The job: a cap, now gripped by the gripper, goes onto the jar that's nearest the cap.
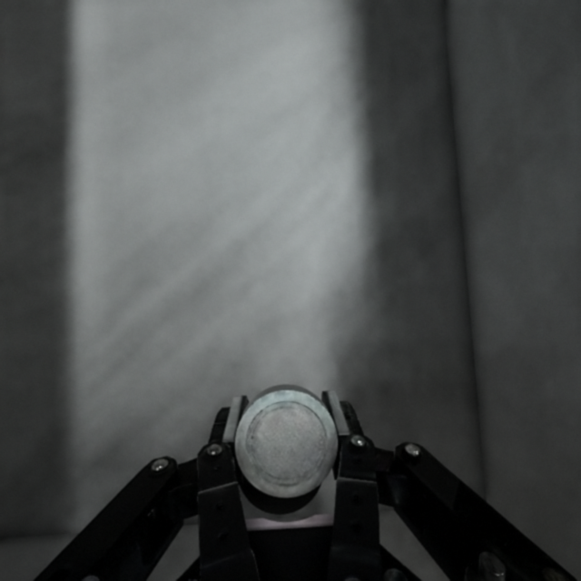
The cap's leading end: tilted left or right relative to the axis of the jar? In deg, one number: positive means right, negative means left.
0.7
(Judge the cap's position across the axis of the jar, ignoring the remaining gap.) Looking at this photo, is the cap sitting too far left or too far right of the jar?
It's sitting too far right.
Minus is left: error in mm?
3.3 mm
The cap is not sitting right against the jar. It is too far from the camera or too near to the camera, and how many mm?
Too near to the camera, by 20.4 mm.
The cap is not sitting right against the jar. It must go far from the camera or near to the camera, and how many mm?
Far from the camera, by 20.4 mm.
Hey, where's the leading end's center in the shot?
[286, 432]
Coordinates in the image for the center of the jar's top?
[280, 468]
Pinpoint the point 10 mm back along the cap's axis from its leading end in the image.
[286, 441]
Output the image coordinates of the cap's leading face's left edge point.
[238, 436]
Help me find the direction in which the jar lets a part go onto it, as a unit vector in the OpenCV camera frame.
[-0.05, 0.08, 1.00]
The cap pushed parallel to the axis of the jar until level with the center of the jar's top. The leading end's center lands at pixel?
[285, 422]
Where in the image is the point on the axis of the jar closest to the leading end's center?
[281, 483]
